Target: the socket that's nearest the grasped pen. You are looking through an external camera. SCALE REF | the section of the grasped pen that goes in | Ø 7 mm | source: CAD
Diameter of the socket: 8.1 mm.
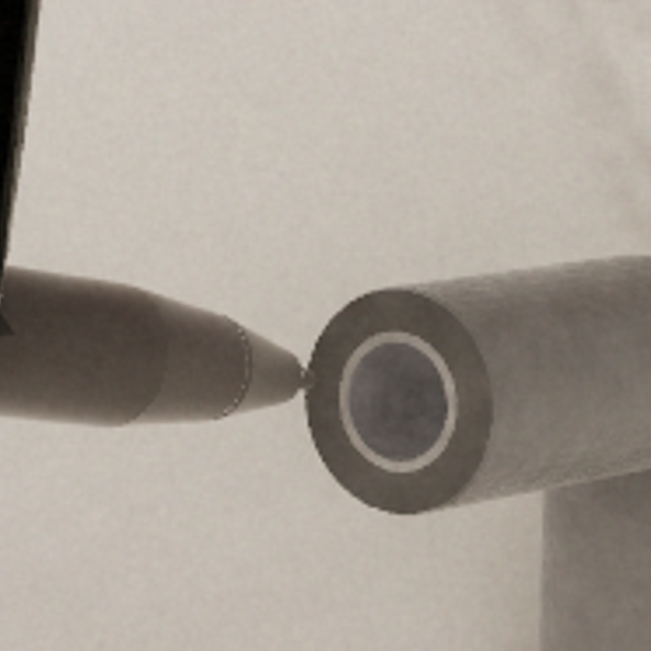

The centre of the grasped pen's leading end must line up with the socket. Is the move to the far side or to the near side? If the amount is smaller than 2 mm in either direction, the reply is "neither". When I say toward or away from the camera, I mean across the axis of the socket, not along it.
neither
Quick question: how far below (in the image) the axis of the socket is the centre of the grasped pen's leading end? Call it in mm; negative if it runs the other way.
-2.3
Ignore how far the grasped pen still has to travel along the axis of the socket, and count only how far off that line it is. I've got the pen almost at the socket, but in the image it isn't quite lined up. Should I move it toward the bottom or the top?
bottom
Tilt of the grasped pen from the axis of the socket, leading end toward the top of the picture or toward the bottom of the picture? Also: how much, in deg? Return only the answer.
9° down
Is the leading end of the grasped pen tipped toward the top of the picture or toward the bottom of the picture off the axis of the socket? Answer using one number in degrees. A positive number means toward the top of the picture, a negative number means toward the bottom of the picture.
-9
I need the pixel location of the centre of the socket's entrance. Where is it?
(397,401)
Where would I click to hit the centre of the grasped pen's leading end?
(311,380)
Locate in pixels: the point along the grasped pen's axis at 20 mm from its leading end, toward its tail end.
(128,357)
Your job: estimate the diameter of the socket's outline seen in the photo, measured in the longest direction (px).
120
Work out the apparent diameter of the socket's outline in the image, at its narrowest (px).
98
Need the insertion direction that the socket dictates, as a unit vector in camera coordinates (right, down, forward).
[0.57, -0.08, 0.82]
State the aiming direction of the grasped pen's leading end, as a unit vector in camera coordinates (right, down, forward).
[0.57, 0.09, 0.82]
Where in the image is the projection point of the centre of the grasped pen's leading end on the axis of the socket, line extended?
(298,418)
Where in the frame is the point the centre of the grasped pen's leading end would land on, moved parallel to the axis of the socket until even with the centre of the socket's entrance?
(411,364)
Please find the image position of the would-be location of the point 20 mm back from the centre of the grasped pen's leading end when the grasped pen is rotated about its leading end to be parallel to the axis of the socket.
(129,409)
